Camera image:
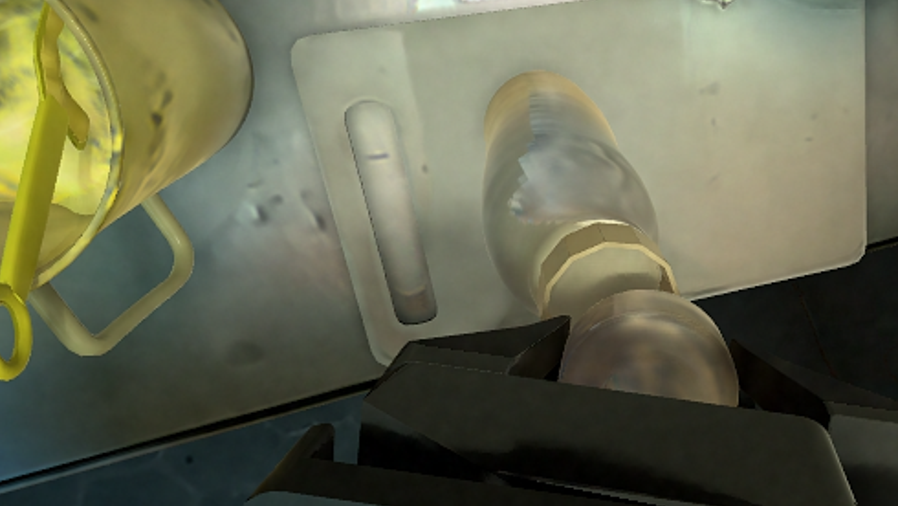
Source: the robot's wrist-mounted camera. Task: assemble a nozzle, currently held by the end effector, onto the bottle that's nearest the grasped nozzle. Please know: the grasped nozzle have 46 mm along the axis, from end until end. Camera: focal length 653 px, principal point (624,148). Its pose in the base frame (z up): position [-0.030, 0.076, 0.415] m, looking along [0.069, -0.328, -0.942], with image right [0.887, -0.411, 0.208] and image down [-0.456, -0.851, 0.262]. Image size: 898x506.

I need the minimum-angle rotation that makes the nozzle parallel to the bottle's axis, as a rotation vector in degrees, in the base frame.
[13, 11, 0]

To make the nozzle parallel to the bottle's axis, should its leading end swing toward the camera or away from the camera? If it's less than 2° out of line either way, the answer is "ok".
Toward

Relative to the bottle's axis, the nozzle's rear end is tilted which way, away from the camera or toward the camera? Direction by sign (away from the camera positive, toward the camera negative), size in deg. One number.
-12

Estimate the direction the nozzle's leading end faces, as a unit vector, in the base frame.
[0.18, -0.22, -0.96]

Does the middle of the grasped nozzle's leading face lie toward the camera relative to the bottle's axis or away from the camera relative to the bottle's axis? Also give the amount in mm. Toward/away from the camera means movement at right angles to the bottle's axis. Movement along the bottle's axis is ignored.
13.2 mm away

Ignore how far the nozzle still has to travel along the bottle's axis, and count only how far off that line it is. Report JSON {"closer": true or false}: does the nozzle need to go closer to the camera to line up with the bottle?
{"closer": true}

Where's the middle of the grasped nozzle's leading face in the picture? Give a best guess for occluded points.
(645,363)

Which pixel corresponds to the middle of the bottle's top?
(612,307)

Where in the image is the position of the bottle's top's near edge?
(588,247)

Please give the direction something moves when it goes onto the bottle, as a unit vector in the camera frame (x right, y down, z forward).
[-0.21, -0.26, 0.94]

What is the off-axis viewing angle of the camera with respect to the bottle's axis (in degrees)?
31

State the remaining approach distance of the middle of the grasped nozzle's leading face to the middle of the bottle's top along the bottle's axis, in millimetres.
10.9 mm

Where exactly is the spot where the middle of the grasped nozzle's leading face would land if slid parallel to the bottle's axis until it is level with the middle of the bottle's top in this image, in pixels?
(636,341)
